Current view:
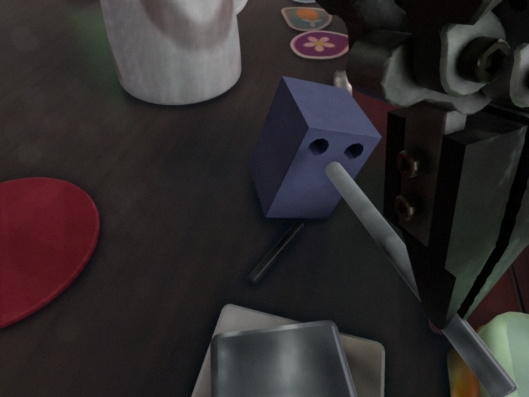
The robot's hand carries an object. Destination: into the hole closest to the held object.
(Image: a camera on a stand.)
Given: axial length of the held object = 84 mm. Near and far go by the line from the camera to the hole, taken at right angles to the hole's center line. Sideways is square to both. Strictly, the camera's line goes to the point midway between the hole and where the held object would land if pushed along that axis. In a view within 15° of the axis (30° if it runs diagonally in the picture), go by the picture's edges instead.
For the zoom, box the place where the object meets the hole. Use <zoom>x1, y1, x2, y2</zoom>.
<zoom>270, 120, 390, 240</zoom>
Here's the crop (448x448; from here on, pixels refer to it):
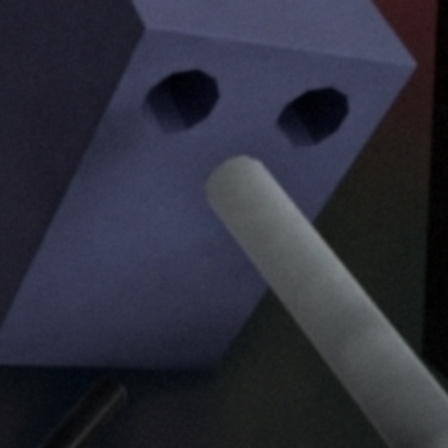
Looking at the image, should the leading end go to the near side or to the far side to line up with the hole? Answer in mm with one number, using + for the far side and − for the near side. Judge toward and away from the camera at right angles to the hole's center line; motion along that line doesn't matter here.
1.3
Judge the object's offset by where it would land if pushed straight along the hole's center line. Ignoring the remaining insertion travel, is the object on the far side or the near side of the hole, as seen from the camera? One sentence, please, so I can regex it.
It is on the near side.
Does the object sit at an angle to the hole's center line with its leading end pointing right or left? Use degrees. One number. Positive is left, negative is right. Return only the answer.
8
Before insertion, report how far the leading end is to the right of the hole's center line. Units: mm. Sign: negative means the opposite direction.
1.0
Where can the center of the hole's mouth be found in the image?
(180, 102)
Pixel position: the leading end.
(230, 177)
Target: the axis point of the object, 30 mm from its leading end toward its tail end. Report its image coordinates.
(394, 390)
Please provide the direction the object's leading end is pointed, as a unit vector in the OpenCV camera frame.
[-0.37, -0.69, 0.62]
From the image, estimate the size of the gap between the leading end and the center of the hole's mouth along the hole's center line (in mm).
14.3 mm
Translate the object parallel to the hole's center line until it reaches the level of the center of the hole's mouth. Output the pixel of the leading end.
(184, 90)
